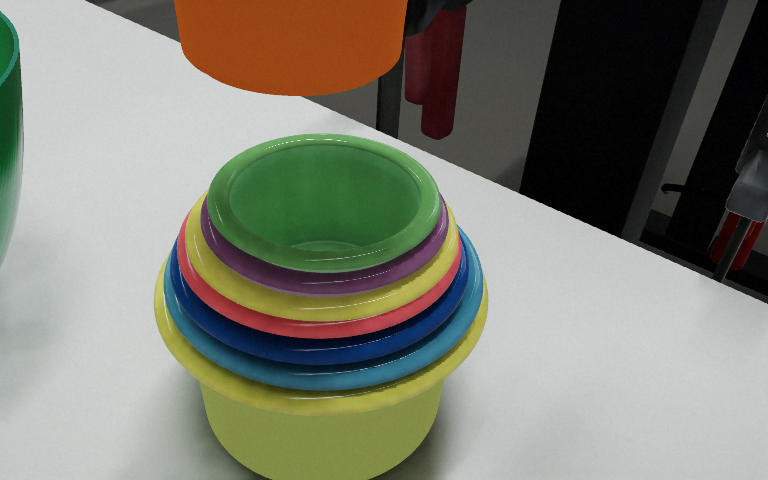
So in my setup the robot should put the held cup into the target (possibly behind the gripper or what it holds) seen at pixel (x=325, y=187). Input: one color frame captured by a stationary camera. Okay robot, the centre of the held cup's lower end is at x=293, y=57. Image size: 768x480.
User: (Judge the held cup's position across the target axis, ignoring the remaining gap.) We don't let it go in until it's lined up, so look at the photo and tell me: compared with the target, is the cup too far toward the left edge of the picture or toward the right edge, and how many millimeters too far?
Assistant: Toward the left edge, 7 mm

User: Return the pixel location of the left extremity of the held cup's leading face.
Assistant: x=189, y=54

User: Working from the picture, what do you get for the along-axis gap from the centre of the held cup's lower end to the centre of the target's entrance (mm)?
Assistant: 35

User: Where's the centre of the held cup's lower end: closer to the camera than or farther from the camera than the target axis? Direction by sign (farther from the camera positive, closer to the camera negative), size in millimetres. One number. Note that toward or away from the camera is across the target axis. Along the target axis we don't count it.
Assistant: -6

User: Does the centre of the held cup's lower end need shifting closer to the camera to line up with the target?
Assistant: no

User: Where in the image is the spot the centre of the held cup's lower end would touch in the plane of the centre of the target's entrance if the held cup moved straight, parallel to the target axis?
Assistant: x=296, y=203

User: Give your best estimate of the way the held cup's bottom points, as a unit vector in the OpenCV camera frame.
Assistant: [-0.07, 0.81, 0.59]

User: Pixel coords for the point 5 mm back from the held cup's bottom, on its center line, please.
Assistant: x=293, y=31

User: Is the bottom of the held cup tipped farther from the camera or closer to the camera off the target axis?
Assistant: closer

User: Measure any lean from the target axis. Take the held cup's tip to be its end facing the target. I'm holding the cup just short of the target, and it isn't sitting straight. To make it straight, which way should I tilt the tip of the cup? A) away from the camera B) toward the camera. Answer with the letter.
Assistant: A
